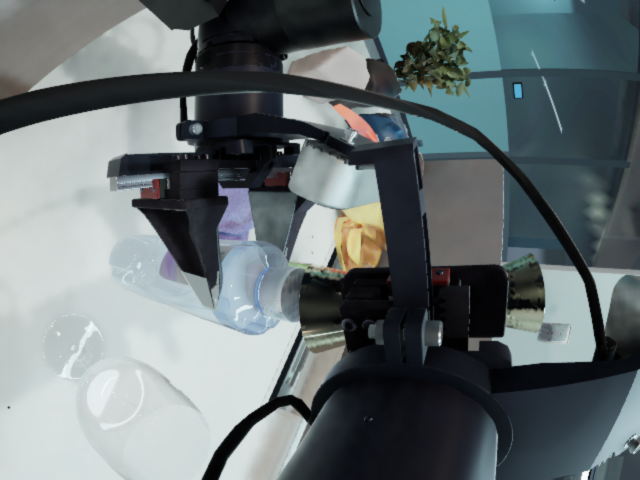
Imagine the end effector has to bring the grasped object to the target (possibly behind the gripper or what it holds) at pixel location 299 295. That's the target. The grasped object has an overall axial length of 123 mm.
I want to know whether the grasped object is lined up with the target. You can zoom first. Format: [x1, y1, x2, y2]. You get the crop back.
[240, 250, 380, 390]
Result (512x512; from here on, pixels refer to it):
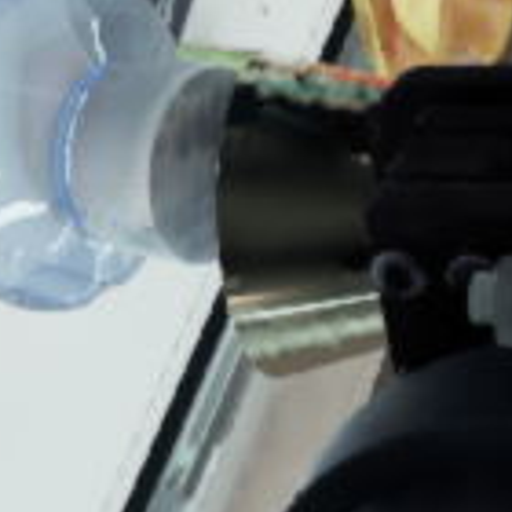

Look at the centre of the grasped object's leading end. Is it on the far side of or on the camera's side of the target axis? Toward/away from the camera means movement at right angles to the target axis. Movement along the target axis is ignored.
far side

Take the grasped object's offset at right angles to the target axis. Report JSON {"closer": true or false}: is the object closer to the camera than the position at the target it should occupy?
{"closer": false}

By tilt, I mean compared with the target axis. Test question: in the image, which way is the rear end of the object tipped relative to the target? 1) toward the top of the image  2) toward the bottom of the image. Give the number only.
1

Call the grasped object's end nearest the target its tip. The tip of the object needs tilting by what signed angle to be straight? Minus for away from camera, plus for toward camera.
-12°

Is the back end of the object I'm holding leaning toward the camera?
No.

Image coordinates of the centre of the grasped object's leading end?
(279, 214)

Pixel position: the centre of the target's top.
(216, 167)

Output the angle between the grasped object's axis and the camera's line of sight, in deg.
70

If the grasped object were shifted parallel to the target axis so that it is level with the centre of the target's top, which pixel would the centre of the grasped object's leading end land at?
(221, 203)

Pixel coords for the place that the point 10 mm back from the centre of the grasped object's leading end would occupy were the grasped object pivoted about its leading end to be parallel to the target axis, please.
(333, 224)
